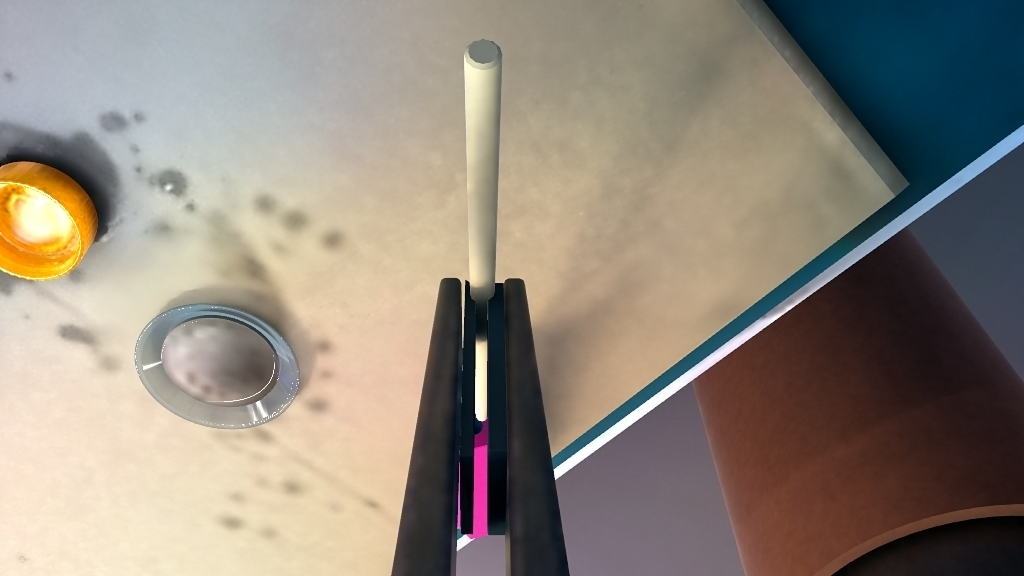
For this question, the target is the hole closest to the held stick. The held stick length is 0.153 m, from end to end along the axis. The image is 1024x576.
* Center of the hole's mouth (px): (472, 426)
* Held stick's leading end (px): (482, 416)
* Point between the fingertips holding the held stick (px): (482, 322)
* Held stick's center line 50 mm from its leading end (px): (482, 354)
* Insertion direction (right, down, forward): [-0.01, 0.63, 0.77]
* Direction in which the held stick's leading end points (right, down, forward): [-0.03, 0.41, 0.91]
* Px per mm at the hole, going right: 3.5
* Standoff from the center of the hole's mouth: 9.1 mm
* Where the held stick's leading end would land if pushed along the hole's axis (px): (482, 432)
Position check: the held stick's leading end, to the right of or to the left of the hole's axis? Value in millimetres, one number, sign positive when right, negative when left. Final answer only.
+2.7
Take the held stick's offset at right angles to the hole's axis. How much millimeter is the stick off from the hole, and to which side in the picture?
2.7 mm to the right
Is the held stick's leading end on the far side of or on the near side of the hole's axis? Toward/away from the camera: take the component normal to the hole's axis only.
Near side
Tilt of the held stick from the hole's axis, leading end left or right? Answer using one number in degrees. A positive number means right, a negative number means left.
-0.5
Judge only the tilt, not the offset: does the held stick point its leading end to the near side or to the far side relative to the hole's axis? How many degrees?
Far side, 15.1°
